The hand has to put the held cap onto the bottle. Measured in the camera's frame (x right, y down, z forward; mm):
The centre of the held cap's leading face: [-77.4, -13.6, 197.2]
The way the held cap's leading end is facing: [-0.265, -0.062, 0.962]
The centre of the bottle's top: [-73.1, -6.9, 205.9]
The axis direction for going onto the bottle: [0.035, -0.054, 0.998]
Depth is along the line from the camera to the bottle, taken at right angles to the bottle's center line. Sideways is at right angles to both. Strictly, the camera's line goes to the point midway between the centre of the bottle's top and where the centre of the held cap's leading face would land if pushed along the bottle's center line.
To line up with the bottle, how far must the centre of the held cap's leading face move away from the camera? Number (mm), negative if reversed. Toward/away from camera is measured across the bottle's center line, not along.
-4
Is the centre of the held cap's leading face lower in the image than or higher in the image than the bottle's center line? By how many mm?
higher, 7 mm
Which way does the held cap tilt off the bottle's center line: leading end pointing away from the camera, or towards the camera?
away
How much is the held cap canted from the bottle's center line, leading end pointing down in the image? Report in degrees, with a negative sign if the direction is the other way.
-1
